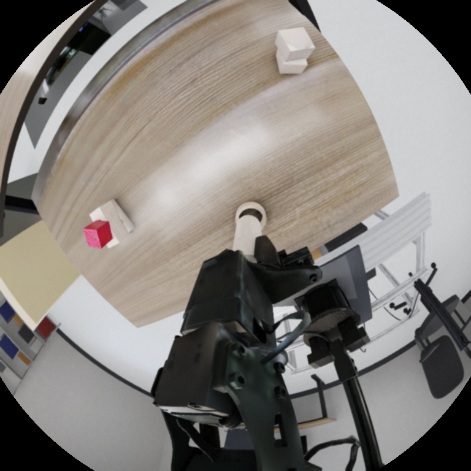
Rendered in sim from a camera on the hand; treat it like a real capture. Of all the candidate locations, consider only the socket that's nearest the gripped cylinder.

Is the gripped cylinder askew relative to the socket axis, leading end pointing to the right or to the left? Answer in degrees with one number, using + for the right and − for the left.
1
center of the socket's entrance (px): (250, 220)
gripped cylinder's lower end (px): (248, 226)
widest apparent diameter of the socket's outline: 25 px
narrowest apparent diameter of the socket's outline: 23 px
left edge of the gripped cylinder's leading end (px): (236, 226)
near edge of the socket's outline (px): (250, 208)

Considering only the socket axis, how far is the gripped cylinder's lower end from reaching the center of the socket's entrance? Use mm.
Can't tell exactly from this far: probably 8 to 34 mm. A closer look would help.
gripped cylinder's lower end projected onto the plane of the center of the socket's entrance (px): (248, 221)
